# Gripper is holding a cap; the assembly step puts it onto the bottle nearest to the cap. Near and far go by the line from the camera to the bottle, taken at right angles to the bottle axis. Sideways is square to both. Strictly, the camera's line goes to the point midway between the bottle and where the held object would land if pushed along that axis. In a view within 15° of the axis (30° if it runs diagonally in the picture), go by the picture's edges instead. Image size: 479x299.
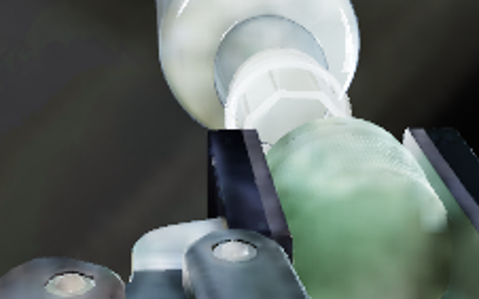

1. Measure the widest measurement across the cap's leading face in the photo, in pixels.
168 px

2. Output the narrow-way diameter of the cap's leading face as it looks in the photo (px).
154 px

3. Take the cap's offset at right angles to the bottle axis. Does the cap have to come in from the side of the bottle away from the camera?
No

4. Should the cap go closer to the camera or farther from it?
Farther

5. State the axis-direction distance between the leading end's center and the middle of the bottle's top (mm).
35.7 mm

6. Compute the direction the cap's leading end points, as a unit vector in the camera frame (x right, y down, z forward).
[-0.05, -0.20, 0.98]

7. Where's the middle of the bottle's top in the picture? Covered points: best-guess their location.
(296, 141)

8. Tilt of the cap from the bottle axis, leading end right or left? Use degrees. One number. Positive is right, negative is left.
-1.1

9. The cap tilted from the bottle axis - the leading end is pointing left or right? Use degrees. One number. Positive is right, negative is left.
-1.1

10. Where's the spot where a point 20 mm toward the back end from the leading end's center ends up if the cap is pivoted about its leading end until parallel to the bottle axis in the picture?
(360, 256)

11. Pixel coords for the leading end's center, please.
(334, 195)

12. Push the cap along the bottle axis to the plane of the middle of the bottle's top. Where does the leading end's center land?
(300, 116)
